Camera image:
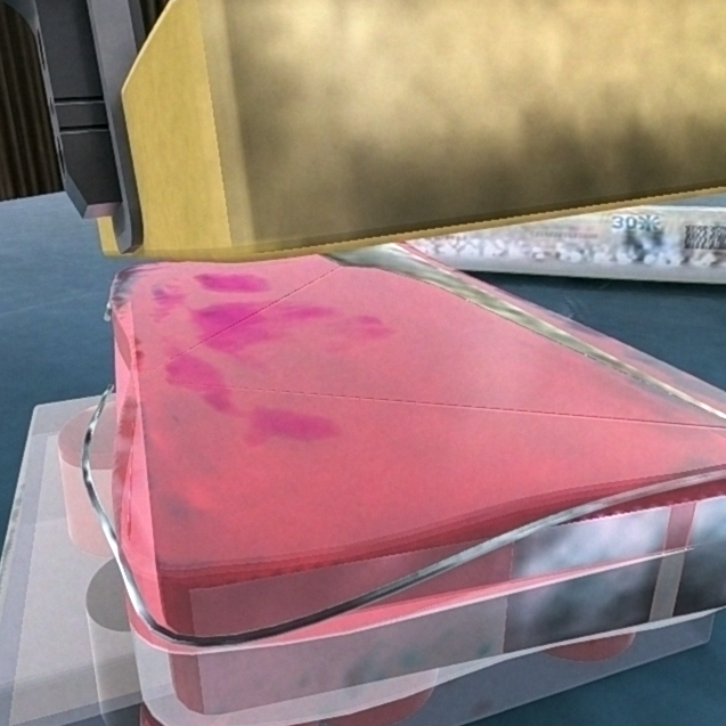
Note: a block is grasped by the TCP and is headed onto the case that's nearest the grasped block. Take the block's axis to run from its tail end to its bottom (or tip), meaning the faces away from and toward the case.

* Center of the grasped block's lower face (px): (330,233)
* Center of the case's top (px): (332,317)
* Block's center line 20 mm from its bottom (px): (317,121)
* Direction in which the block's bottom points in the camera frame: [0.12, 0.98, 0.16]
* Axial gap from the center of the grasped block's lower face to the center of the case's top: 16 mm
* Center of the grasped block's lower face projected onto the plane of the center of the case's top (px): (332,315)
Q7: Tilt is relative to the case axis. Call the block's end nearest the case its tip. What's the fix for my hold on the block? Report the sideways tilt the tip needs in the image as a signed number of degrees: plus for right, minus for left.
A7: -5.4°
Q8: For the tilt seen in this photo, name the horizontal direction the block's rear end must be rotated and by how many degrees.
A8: Right, 5.4°
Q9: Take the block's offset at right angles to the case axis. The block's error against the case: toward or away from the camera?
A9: Away
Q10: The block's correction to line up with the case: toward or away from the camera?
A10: Toward
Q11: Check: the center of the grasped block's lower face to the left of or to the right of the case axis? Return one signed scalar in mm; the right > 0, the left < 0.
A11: 0
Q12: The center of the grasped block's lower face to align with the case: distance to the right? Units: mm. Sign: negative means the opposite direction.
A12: 0
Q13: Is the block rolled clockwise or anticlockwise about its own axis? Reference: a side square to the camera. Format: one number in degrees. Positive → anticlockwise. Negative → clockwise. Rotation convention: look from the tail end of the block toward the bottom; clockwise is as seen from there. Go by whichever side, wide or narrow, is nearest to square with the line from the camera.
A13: 25.4
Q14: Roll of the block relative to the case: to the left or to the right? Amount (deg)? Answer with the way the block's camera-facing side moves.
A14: Right, 7.6°
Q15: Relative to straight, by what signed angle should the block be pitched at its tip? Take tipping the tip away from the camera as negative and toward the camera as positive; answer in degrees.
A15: -10.6°
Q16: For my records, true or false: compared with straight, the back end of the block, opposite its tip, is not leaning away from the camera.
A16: False
